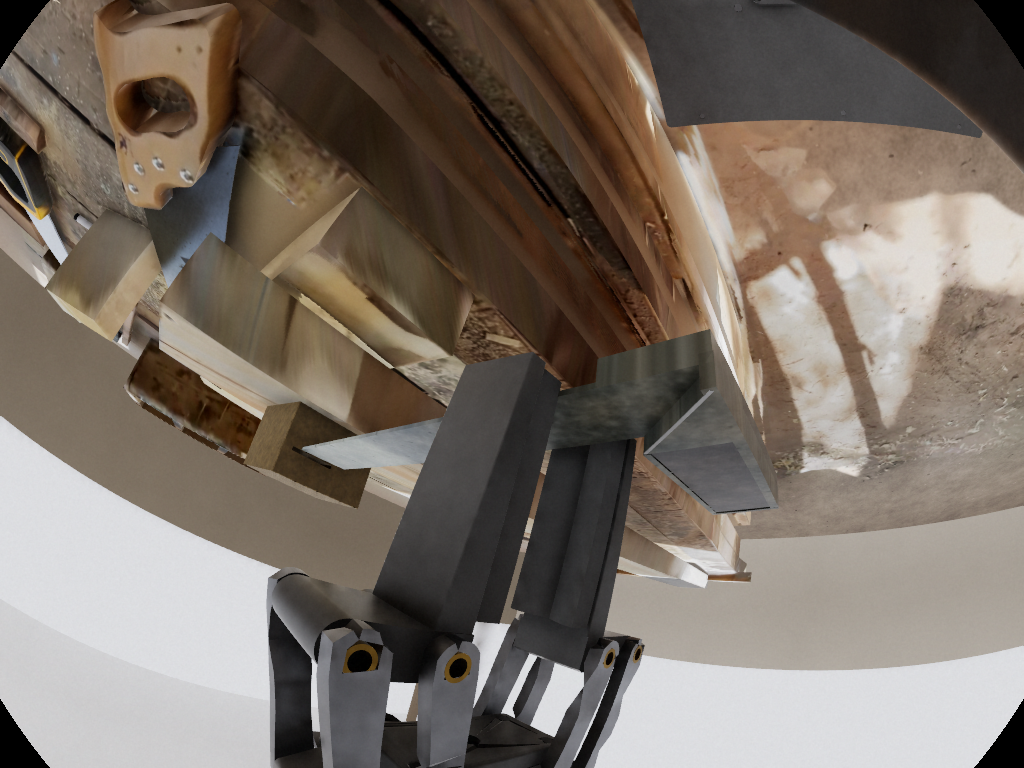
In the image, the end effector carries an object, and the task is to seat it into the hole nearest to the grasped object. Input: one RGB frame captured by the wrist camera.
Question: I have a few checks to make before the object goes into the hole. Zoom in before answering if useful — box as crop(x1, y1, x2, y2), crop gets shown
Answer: crop(280, 340, 500, 560)
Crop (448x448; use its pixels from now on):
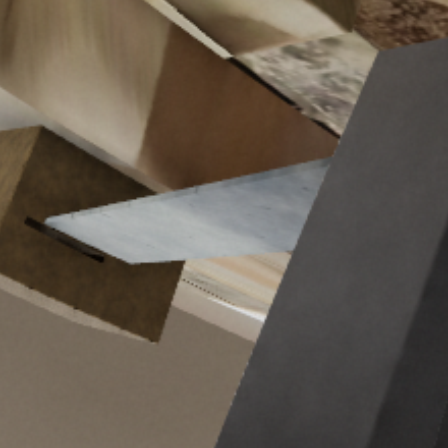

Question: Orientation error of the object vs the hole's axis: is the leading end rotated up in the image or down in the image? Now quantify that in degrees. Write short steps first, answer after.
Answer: Leading end at (88, 241)
50 mm back along its center line: (174, 230)
If it were straight, that would be at (194, 252)
The difference has a component of 19.8 px up in the image
At about 4.5 px/mm, that's 19.8 / 4.5 = 4.4 mm
Its back end leans asin(4.4 / 50) = 5° that way, so its leading end points down in the image
Answer: down, 5 degrees

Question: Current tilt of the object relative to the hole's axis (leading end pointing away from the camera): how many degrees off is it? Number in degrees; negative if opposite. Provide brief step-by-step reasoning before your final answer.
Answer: Leading end at (88, 241)
50 mm back along its center line: (174, 230)
If it were straight, that would be at (194, 252)
The difference has a component of 19.8 px toward the camera
At about 3.65 px/mm, that's 19.8 / 3.65 = 5.4 mm
Its back end leans asin(5.4 / 50) = 6° that way, so its leading end points away from the camera
Answer: +6

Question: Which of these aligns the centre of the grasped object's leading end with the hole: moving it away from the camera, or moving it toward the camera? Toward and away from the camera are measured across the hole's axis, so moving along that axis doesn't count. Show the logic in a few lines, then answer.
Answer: Leading end at (88, 241), hole at (65, 240)
Gap along the axis ≈ 18.0 mm
Pushed straight in, it lands at (60, 238)
Its miss has a component of 5.8 px toward the camera
Scale that way ≈ 3.03 px/mm
Offset = 5.8 / 3.03 = 1.9 mm
Answer: away
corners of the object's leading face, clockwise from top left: (46, 218), (132, 258), (130, 263), (44, 223)
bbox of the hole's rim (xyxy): [24, 215, 105, 263]
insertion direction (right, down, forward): [-0.81, 0.09, 0.58]
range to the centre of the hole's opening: 25.2 cm
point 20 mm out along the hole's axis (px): (98, 244)
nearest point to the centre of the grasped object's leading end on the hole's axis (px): (94, 244)
